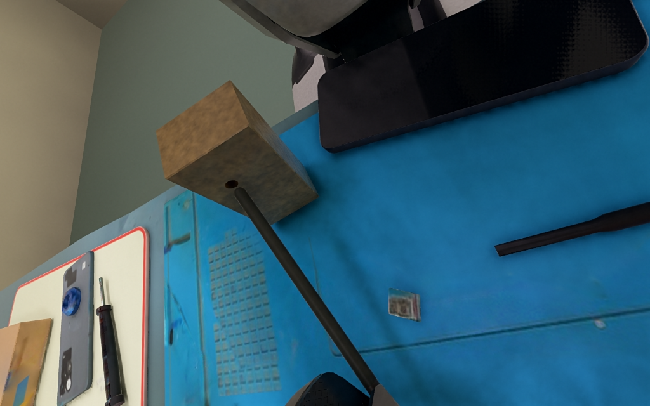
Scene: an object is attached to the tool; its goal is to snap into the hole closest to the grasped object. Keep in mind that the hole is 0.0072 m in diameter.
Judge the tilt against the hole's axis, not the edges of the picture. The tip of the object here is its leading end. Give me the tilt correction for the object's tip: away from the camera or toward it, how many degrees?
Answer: Away from the camera, 9°

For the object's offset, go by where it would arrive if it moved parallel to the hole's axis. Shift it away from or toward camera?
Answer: Away

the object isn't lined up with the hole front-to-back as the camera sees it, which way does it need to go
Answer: back, away from the camera

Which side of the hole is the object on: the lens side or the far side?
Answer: the lens side

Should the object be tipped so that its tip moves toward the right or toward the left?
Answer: Its tip should move toward the right.

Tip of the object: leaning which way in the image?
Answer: Left

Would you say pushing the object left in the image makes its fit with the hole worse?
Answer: No

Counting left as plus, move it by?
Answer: 2.0 mm
